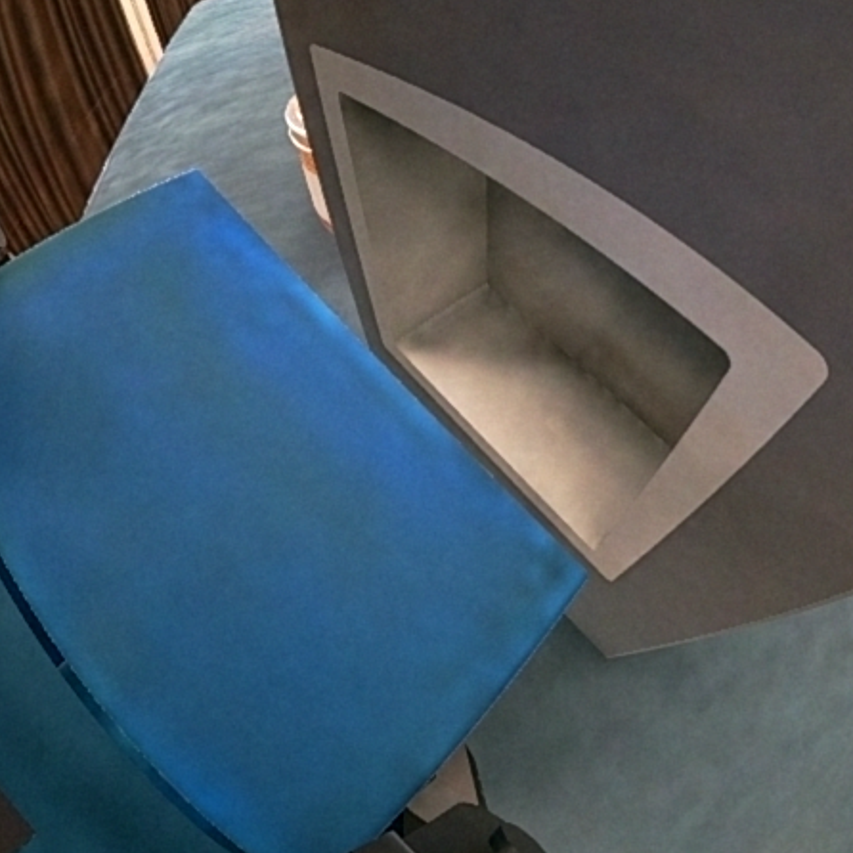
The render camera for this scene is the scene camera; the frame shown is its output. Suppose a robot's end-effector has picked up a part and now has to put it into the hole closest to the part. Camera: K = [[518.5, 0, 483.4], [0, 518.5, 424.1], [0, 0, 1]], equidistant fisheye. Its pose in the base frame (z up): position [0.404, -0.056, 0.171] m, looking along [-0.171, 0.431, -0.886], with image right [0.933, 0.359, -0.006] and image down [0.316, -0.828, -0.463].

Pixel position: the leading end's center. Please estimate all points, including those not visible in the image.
(320, 461)

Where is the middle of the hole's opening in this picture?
(483, 346)

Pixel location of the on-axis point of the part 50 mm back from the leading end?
(57, 686)

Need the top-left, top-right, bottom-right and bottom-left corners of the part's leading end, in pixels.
(194, 163), (594, 576), (414, 631), (212, 408)

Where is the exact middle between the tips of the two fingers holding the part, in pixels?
(224, 561)

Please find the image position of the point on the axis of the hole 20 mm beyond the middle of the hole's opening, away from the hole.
(382, 419)

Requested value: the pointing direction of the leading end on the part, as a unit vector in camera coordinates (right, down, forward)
[0.60, -0.55, 0.58]

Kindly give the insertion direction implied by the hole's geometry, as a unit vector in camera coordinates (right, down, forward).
[0.76, -0.58, 0.30]

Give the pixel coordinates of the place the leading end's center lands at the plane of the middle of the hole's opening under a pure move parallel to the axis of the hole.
(483, 344)

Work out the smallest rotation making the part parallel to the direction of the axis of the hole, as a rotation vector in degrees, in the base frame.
[13, -7, -11]

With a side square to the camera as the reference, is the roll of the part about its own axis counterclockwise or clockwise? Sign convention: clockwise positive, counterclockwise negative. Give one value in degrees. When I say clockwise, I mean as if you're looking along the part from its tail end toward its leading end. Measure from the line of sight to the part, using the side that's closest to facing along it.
-13

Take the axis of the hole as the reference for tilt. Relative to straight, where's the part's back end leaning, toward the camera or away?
It's leaning toward the camera.

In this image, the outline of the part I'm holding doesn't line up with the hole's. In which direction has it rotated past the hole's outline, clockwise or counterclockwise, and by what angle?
Clockwise, 16°.

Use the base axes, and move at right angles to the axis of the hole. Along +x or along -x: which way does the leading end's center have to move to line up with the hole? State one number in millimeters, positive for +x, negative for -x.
0
